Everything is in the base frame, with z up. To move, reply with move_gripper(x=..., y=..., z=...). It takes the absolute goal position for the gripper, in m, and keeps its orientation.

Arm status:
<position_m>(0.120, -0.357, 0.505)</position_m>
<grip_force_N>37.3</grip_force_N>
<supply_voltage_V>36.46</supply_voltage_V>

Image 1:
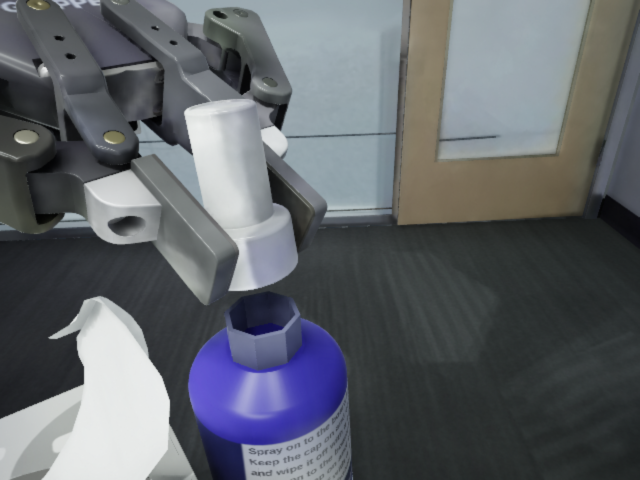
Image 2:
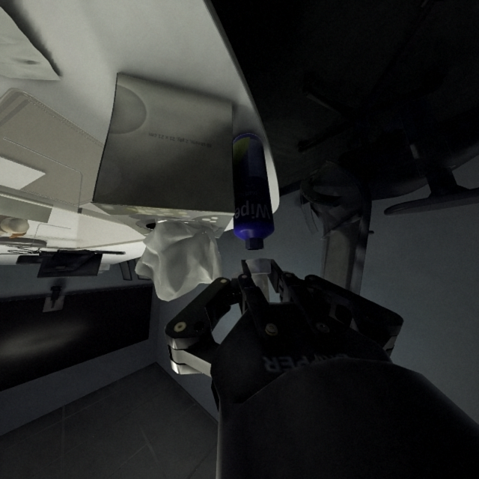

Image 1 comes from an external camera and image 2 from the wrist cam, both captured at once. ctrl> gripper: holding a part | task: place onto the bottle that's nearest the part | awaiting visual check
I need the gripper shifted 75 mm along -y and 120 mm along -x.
move_gripper(x=0.000, y=-0.432, z=0.505)
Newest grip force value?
37.3 N
